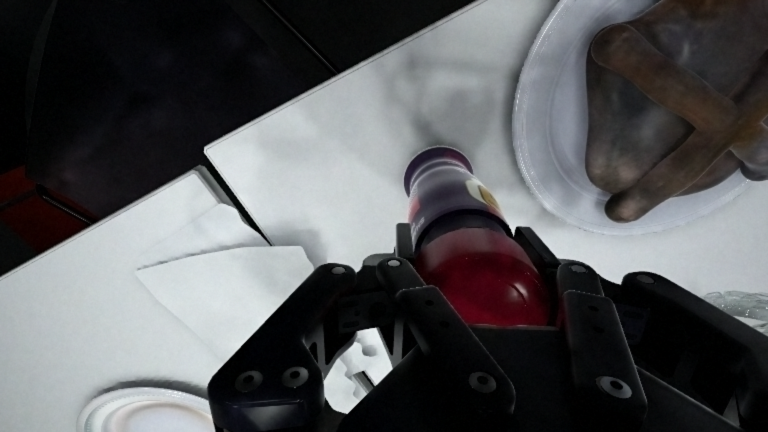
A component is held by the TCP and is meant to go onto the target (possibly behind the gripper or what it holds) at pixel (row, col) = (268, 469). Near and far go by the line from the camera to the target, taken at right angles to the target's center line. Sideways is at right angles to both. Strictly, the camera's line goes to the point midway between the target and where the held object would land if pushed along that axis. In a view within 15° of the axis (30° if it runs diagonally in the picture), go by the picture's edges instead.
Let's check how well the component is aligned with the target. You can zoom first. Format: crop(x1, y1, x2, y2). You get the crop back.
crop(350, 160, 570, 380)
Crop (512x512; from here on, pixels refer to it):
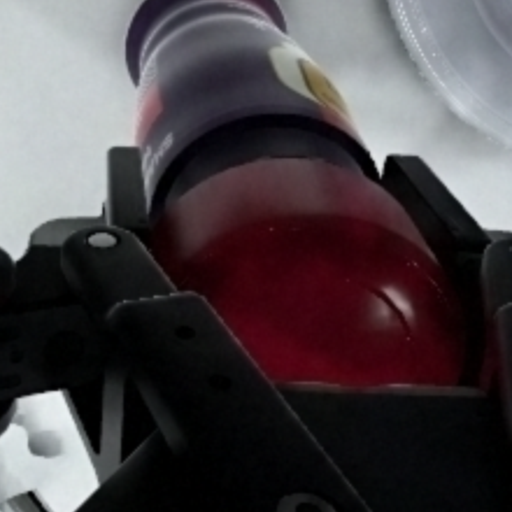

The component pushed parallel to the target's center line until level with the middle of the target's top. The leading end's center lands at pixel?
(263, 243)

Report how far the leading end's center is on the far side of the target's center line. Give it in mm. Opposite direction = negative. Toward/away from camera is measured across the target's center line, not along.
-2.6

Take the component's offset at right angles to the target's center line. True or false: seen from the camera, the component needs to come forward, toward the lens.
False

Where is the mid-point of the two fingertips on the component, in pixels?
(256, 187)

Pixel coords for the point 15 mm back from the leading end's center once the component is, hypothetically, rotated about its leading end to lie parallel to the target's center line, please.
(297, 347)

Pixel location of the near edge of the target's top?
(246, 160)

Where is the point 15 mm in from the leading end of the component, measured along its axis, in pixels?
(295, 340)

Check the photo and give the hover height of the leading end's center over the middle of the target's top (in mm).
13.8

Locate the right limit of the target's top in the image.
(387, 218)

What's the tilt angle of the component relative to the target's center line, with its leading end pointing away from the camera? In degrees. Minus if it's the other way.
5

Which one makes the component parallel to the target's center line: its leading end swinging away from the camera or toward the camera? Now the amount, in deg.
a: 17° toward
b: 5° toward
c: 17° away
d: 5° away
b

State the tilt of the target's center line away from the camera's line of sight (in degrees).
37

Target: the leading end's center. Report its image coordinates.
(278, 289)

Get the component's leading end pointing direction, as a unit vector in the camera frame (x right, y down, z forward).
[0.04, -0.37, 0.93]

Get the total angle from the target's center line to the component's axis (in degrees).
5
